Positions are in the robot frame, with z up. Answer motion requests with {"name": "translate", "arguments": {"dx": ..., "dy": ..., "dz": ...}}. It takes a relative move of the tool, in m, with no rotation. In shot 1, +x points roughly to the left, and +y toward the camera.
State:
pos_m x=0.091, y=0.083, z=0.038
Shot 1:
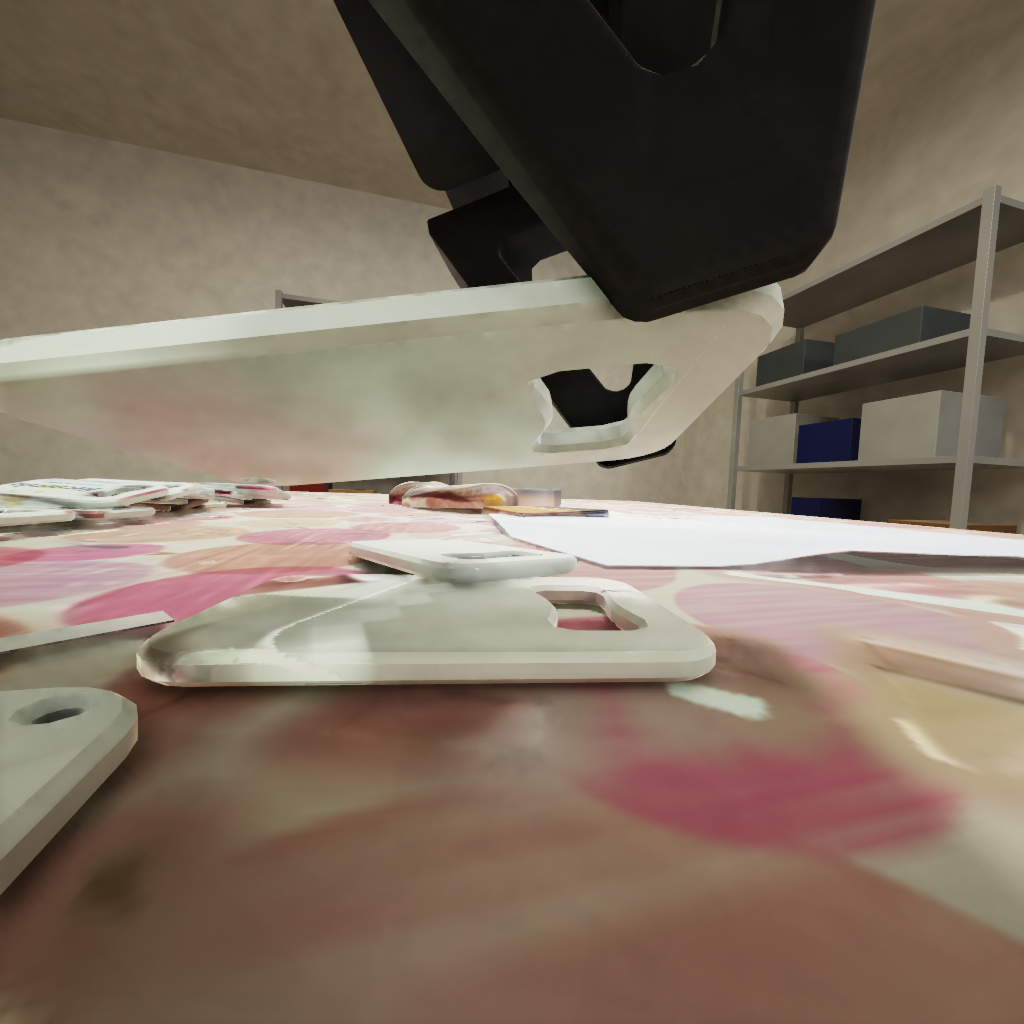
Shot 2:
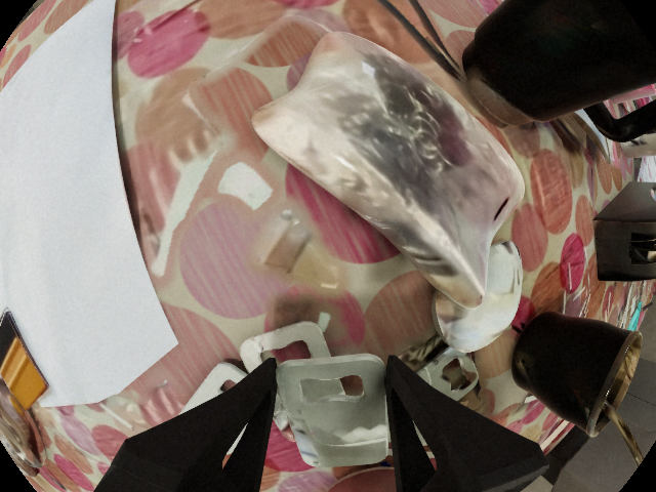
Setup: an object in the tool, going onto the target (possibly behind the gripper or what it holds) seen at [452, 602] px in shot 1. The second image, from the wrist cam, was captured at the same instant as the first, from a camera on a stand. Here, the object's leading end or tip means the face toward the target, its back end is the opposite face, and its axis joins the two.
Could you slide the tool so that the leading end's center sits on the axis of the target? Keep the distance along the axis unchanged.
{"name": "translate", "arguments": {"dx": -0.005, "dy": -0.016, "dz": 0.000}}
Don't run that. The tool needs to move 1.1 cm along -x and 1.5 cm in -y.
{"name": "translate", "arguments": {"dx": -0.011, "dy": -0.015, "dz": 0.000}}
